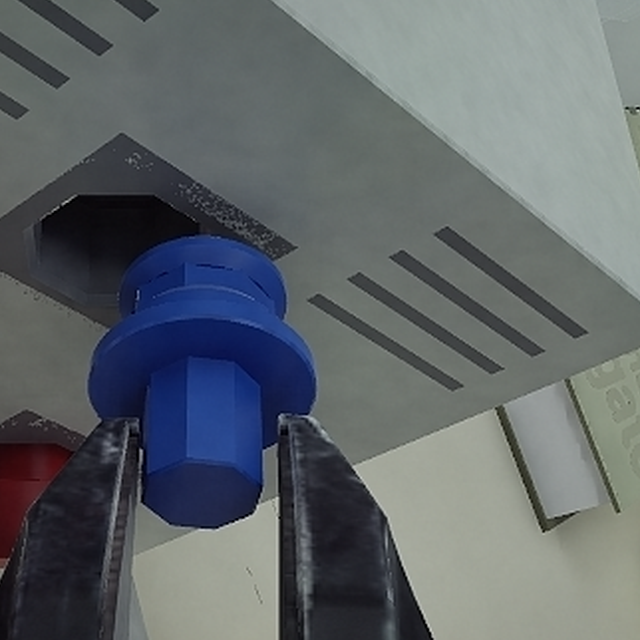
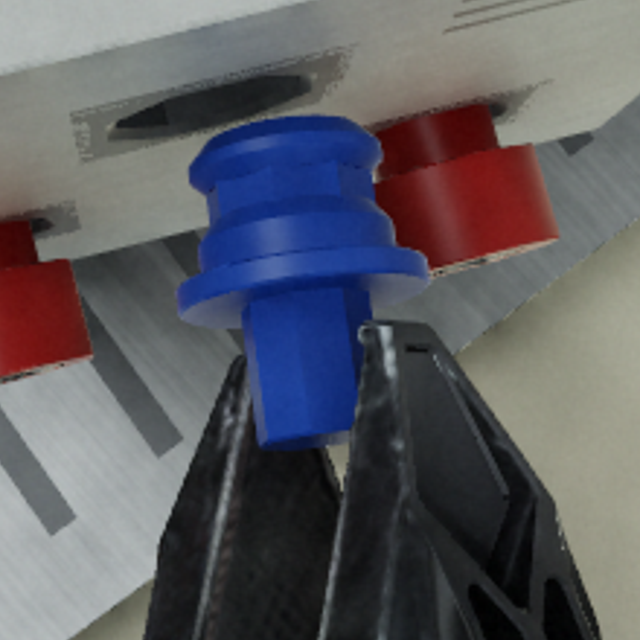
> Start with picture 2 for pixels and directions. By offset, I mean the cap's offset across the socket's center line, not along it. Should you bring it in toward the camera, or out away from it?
Out away from it

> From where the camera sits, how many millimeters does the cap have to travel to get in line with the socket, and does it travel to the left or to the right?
5.9 mm, to the left

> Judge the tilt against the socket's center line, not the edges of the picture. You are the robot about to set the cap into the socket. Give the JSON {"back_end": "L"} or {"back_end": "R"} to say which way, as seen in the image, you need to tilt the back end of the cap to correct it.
{"back_end": "R"}

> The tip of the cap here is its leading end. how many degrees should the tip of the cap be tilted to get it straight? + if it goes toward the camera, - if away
+6°

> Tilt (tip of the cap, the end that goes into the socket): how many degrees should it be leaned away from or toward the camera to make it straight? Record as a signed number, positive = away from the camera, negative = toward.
-6°
